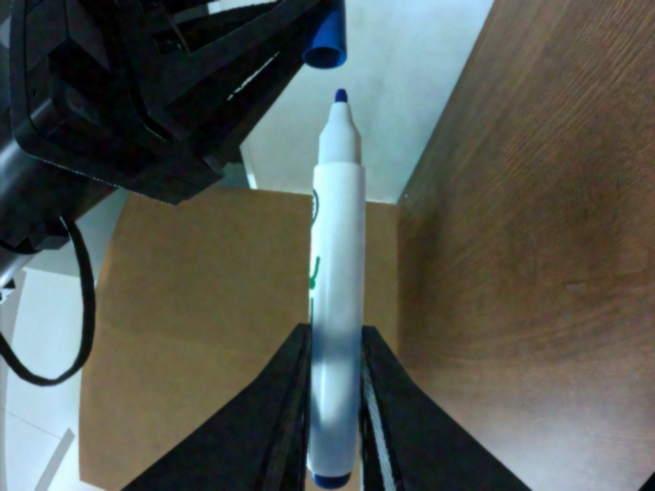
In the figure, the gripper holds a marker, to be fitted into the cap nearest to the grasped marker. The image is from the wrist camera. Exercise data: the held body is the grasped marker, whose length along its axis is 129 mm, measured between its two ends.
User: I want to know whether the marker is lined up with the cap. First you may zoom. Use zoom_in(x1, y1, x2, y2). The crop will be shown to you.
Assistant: zoom_in(220, 20, 400, 200)
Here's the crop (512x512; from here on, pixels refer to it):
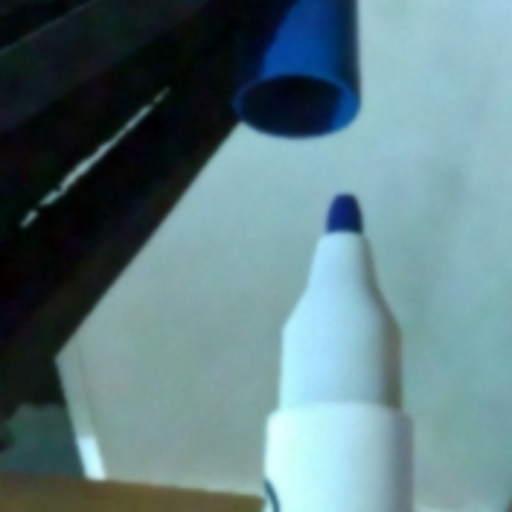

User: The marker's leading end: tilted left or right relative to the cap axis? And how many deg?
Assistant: right, 1°

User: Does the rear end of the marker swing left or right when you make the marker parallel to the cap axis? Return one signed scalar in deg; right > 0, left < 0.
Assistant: +1

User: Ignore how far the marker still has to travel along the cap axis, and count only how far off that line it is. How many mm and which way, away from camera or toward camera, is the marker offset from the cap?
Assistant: 2 mm toward the camera.

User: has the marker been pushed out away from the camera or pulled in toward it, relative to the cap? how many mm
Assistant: pulled in toward the camera, 2 mm

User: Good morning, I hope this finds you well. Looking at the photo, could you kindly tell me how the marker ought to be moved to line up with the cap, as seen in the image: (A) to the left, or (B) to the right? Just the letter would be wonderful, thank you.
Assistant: A

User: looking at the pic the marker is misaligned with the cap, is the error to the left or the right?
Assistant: to the right

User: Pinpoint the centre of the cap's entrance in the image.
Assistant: (296,106)

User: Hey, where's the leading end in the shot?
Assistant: (344,194)

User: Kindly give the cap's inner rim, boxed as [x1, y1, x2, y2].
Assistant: [240, 75, 352, 135]

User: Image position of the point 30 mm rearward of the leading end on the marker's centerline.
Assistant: (340,444)

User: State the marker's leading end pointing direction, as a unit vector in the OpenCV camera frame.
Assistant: [0.03, -1.00, 0.05]

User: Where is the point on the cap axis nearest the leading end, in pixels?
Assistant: (294,200)

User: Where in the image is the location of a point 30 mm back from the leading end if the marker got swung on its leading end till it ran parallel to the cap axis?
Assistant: (343,445)

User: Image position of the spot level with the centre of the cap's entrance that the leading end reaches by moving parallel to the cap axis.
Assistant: (345,99)
